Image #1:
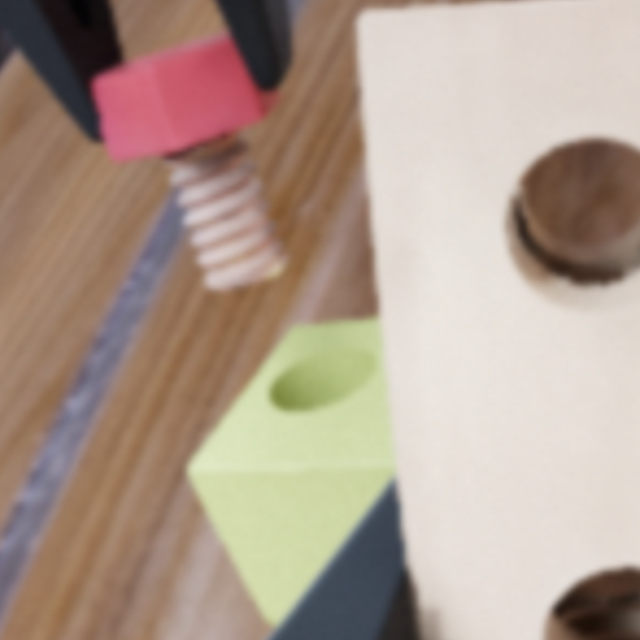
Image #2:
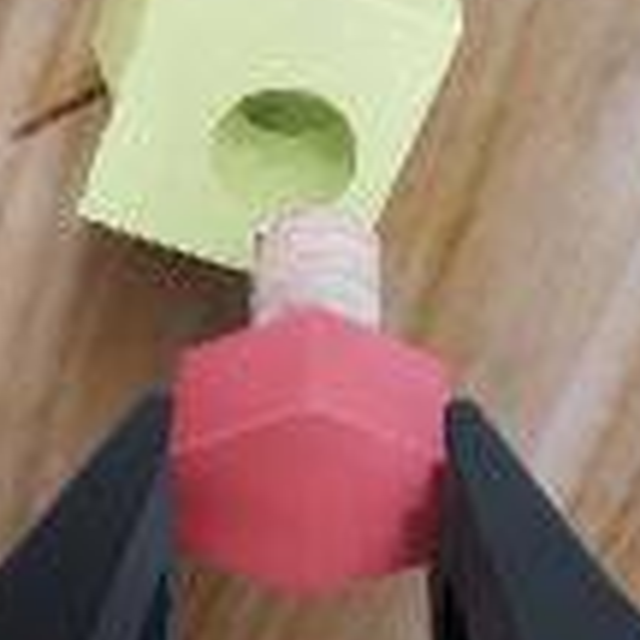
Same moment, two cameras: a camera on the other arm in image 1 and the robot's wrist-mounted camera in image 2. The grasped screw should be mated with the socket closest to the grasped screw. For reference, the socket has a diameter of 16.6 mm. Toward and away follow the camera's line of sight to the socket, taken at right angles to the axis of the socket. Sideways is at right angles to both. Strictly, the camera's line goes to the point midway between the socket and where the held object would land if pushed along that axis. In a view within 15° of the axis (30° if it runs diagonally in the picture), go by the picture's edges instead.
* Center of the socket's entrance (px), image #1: (322, 378)
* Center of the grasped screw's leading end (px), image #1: (249, 277)
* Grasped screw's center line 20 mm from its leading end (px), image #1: (202, 144)
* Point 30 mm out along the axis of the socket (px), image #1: (247, 197)
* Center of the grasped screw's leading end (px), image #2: (317, 243)
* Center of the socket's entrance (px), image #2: (284, 154)
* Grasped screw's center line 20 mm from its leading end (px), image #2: (312, 393)
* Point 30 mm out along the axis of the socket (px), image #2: (271, 312)
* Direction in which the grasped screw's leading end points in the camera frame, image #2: [0.00, -0.51, 0.86]
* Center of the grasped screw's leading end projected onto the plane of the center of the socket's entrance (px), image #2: (320, 153)
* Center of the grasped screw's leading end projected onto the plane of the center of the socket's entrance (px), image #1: (296, 386)
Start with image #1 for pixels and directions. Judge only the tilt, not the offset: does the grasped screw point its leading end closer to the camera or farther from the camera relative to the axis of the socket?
Closer
